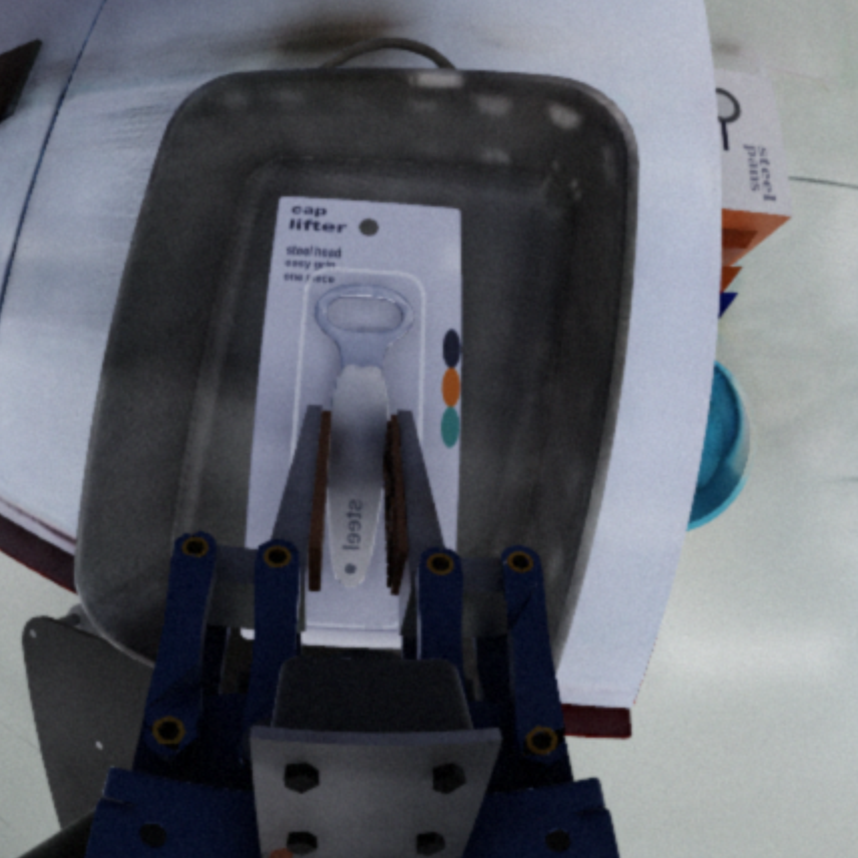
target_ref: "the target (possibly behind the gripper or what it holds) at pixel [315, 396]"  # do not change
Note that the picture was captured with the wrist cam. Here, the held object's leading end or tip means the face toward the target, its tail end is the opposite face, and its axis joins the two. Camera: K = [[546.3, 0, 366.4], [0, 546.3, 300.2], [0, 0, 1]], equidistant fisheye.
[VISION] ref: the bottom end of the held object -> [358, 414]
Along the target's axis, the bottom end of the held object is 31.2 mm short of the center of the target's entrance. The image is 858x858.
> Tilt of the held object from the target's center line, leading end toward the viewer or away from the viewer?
Away
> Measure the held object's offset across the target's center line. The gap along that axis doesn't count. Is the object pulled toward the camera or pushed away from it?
pulled
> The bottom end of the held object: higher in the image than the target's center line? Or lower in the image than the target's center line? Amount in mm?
Lower, 5 mm
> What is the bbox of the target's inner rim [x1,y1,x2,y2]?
[75, 81, 628, 778]
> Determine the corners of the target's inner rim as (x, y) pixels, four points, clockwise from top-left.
[187, 81], [628, 91], [506, 778], [75, 617]
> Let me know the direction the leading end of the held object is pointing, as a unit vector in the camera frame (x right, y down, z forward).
[-0.05, 0.32, 0.95]
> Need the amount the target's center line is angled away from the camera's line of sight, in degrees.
21°
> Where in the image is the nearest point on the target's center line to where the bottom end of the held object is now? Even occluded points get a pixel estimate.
[284, 393]
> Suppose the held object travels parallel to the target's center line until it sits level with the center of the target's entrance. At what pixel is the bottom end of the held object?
[380, 414]
